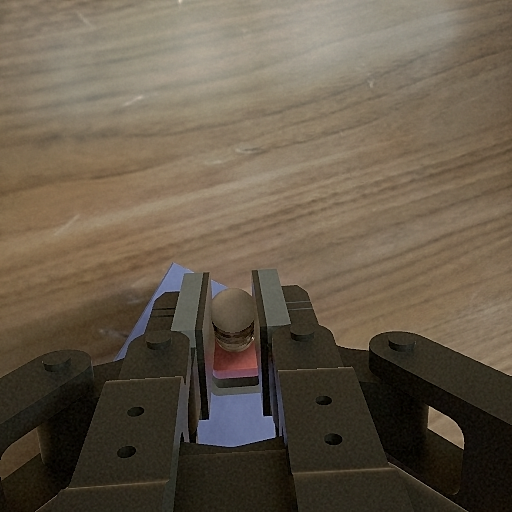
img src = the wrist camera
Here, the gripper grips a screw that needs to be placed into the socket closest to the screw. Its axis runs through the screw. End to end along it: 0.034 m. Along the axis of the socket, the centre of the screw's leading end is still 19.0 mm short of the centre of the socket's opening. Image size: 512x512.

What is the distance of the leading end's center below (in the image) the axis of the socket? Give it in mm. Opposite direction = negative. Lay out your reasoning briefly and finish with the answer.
Leading end at [235, 342], socket at [236, 352]
Gap along the axis ≈ 19.0 mm
Pushed straight in, it lands at [237, 358]
Its miss has a component of 5.4 px down in the image
Scale that way ≈ 2.88 px/mm
Offset = 5.4 / 2.88 = 1.9 mm
=> 1.9

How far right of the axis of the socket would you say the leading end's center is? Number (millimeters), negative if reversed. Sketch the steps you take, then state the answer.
Leading end at [235, 342], socket at [236, 352]
Gap along the axis ≈ 19.0 mm
Pushed straight in, it lands at [237, 358]
Its miss has a component of 1.2 px right
Scale that way ≈ 2.94 px/mm
Offset = 1.2 / 2.94 = 0.4 mm
=> 0.4

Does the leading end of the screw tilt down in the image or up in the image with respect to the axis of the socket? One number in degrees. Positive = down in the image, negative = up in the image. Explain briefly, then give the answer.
Leading end at [235, 342]
30 mm back along its center line: [233, 312]
If it were straight, that would be at [231, 311]
The difference has a component of 1.4 px down in the image
At about 3.61 px/mm, that's 1.4 / 3.61 = 0.4 mm
Its rear end leans asin(0.4 / 30) = 1° that way, so its leading end points up in the image
=> -1

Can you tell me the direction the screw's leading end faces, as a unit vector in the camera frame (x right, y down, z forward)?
[-0.01, 0.40, 0.92]

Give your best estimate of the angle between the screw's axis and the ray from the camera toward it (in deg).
15

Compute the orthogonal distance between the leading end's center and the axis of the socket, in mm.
1.9
